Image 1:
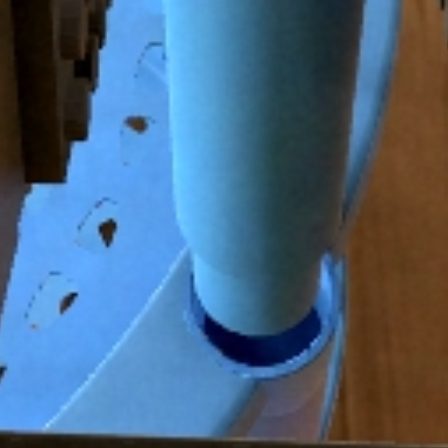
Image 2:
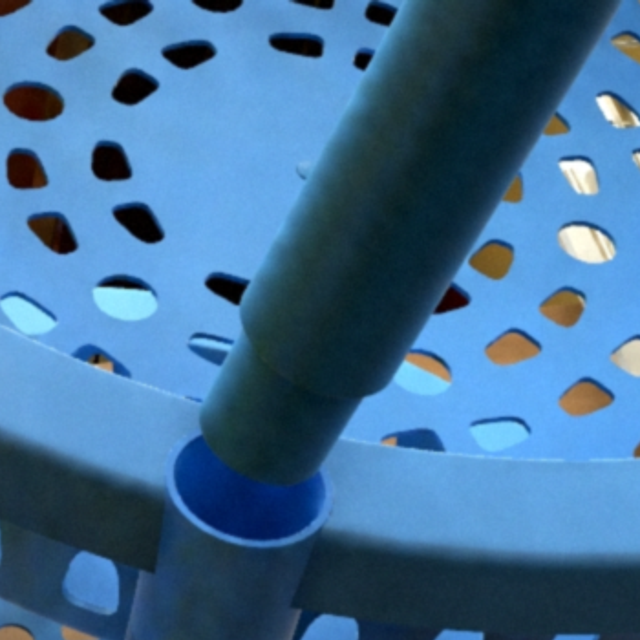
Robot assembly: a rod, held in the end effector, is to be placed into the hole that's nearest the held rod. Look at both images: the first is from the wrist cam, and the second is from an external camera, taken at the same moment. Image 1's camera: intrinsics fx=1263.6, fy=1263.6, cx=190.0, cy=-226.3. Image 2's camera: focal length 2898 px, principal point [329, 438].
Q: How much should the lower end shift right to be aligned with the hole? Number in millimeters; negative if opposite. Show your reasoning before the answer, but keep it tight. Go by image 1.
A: Lower end at [256, 276], hole at [260, 292]
Gap along the axis ≈ 7.9 mm
Pushed straight in, it lands at [257, 292]
Its miss has a component of 3.2 px left
Scale that way ≈ 7.07 px/mm
Offset = 3.2 / 7.07 = 0.5 mm
=> 0.5

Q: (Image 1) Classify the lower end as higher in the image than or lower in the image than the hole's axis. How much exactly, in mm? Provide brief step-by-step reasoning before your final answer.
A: Lower end at [256, 276], hole at [260, 292]
Gap along the axis ≈ 7.9 mm
Pushed straight in, it lands at [257, 292]
Its miss has a component of 0.8 px down in the image
Scale that way ≈ 7.39 px/mm
Offset = 0.8 / 7.39 = 0.1 mm
=> 0.1 mm lower

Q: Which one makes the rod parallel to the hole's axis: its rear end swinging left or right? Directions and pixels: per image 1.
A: left

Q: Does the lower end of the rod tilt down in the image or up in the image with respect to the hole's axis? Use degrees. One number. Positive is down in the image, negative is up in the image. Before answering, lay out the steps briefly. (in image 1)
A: Lower end at [256, 276]
50 mm back along its center line: [262, 47]
If it were straight, that would be at [250, 140]
The difference has a component of 97.1 px up in the image
At about 8.8 px/mm, that's 97.1 / 8.8 = 11.0 mm
Its rear end leans asin(11.0 / 50) = 13° that way, so its lower end points down in the image
=> 13
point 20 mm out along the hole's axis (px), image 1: [259, 249]
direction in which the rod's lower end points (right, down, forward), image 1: [0.02, 0.76, 0.64]
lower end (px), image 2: [259, 438]
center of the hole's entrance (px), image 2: [249, 482]
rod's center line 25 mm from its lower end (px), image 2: [339, 299]
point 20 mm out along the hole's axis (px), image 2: [279, 374]
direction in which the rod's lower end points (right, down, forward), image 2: [-0.41, 0.68, 0.61]
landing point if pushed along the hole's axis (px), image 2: [247, 480]

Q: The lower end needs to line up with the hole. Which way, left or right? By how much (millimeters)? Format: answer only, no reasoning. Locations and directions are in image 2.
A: 0.3 mm right

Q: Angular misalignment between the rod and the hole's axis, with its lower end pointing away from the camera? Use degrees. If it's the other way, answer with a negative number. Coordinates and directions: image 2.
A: -6

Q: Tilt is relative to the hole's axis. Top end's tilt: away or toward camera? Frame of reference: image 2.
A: away

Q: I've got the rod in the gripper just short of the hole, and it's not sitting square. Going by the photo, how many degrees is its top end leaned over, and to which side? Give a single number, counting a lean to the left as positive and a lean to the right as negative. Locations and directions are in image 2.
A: -12°
